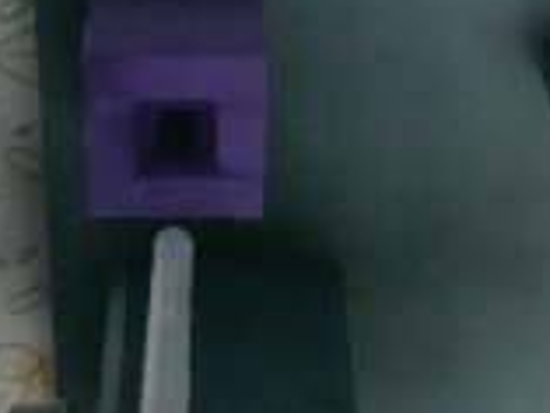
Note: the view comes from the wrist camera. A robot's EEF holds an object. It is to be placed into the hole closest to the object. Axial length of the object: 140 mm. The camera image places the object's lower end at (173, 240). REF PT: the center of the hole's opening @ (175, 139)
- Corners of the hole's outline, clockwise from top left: (135, 103), (214, 103), (214, 174), (137, 173)
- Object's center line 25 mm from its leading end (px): (170, 304)
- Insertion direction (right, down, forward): [0.01, -0.59, 0.81]
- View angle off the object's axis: 19 degrees
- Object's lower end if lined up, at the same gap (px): (173, 187)
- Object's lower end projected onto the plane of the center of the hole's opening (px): (175, 191)
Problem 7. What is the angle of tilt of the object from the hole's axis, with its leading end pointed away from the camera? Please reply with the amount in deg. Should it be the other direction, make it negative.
11
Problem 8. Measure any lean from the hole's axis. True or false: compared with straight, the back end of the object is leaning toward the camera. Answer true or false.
true
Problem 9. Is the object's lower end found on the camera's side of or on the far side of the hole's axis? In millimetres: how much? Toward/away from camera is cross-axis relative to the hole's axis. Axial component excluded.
8.5 mm to the far side
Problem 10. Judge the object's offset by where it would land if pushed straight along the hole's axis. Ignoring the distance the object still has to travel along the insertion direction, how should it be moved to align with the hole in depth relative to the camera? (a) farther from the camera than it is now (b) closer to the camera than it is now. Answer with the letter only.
b
